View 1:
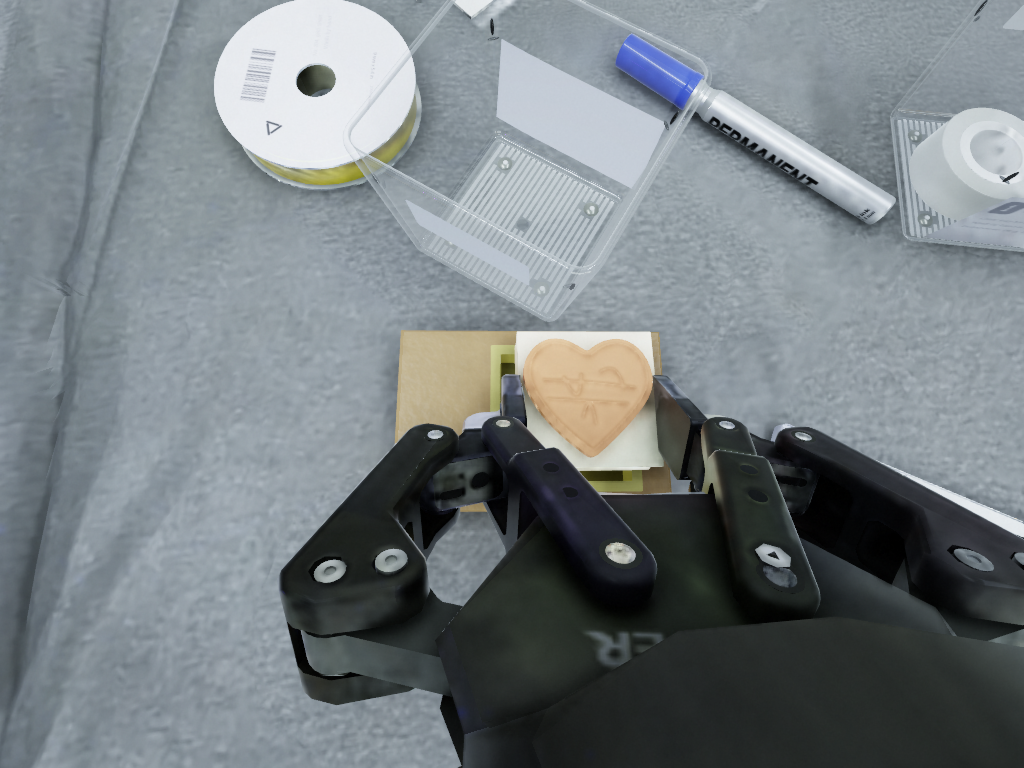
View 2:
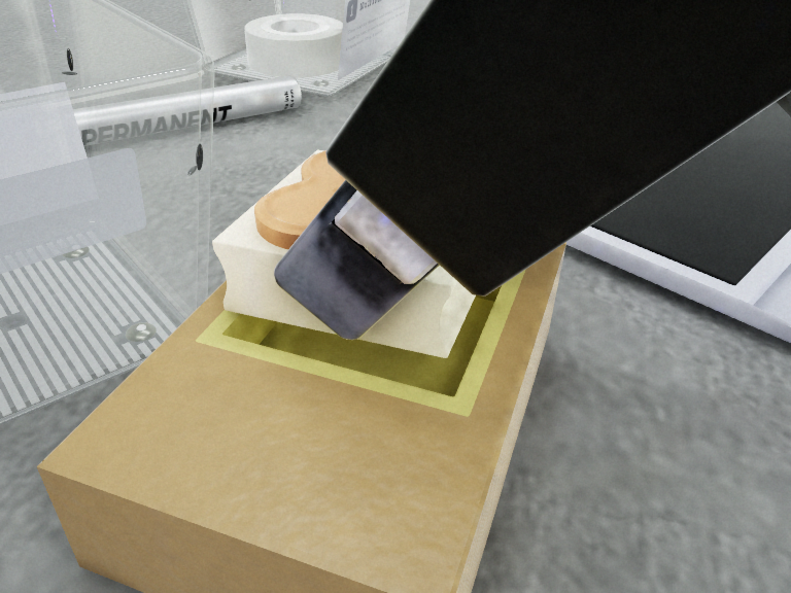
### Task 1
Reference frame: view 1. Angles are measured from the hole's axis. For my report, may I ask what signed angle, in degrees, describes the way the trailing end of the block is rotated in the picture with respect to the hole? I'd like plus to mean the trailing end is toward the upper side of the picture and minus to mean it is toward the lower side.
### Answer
+2°

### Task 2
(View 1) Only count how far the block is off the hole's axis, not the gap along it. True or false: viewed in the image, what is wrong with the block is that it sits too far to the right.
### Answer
True

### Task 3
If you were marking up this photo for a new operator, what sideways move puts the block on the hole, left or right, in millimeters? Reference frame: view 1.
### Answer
Left, 6 mm

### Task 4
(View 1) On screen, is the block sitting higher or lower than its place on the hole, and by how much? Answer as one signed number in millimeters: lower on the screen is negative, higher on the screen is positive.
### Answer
+3 mm
